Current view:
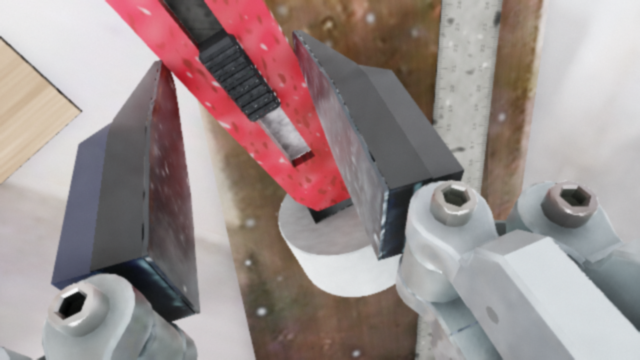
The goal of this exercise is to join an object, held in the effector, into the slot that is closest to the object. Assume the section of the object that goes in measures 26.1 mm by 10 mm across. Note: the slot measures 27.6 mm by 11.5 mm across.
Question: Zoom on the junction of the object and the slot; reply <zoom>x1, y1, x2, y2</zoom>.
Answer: <zoom>110, 0, 430, 320</zoom>
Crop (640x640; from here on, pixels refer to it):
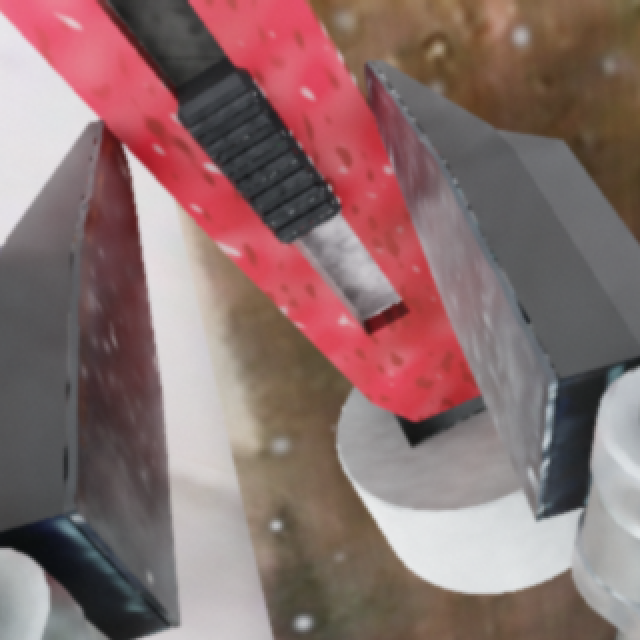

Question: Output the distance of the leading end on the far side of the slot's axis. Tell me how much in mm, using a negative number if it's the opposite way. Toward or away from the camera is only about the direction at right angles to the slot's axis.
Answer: 0

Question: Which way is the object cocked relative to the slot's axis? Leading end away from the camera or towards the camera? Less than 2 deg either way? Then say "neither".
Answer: away

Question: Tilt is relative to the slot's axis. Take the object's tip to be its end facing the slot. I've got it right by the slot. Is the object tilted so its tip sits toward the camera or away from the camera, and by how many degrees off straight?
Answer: Tip away from the camera, 9°

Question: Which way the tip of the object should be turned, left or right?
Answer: It should be turned to the left.

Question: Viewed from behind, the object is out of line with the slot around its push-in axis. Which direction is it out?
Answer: Clockwise

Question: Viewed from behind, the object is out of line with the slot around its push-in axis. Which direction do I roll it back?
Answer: Counterclockwise

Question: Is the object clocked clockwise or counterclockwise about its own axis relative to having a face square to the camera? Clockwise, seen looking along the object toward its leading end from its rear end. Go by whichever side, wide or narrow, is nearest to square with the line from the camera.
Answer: clockwise

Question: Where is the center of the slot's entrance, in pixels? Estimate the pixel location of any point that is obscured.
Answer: [464, 397]

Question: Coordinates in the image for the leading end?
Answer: [459, 384]

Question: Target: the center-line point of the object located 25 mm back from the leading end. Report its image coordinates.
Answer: [403, 307]

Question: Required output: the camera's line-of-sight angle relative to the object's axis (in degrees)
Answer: 40

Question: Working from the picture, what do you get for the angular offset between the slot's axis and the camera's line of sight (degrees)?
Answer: 48

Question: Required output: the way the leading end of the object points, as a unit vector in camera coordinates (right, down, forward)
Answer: [0.42, 0.55, 0.73]

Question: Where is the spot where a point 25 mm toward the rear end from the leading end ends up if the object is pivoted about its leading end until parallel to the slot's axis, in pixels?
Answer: [416, 284]

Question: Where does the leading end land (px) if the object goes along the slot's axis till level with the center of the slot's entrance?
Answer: [464, 397]
